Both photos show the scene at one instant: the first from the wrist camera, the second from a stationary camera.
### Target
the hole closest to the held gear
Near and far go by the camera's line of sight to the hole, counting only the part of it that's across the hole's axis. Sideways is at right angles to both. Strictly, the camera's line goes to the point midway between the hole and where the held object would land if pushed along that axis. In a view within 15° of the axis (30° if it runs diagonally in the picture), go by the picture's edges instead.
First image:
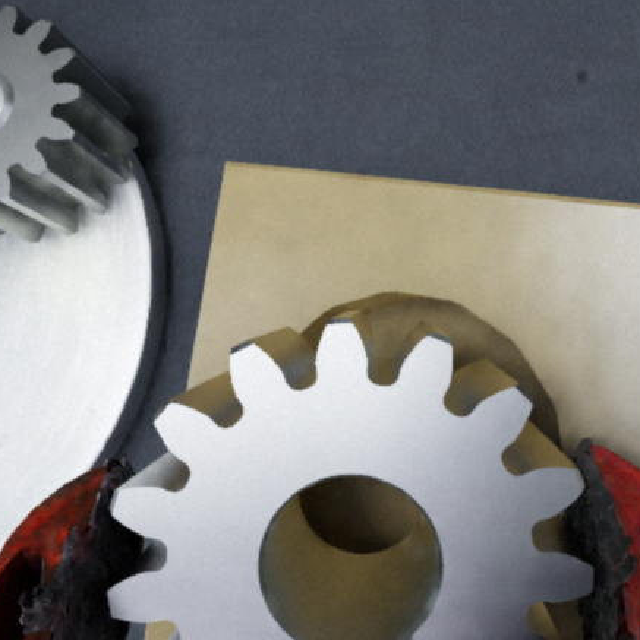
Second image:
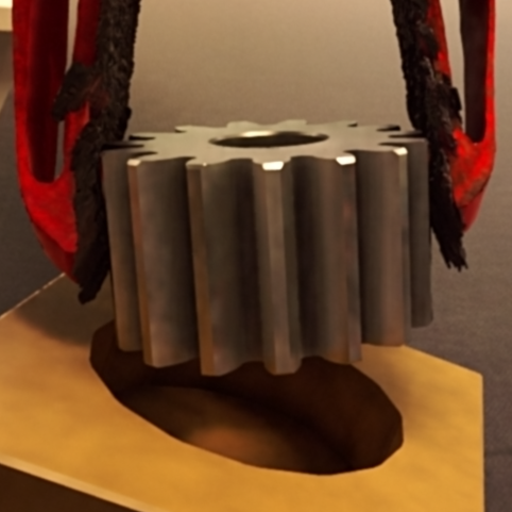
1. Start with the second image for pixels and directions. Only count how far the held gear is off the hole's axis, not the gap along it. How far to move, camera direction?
2 mm toward the camera.
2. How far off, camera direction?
2 mm too far from the camera.
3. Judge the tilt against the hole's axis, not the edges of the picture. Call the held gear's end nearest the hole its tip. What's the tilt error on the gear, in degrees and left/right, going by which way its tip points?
22° right
